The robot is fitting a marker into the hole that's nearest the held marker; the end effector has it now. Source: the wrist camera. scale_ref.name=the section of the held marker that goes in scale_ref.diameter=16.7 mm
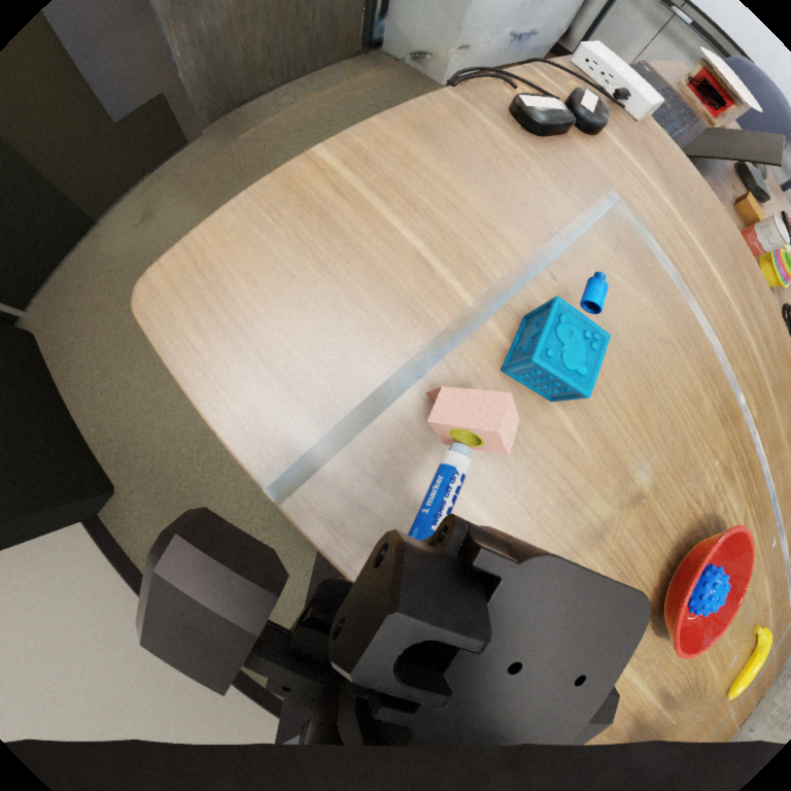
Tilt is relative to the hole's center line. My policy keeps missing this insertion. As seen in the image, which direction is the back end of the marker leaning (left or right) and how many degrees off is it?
Left, 2 degrees
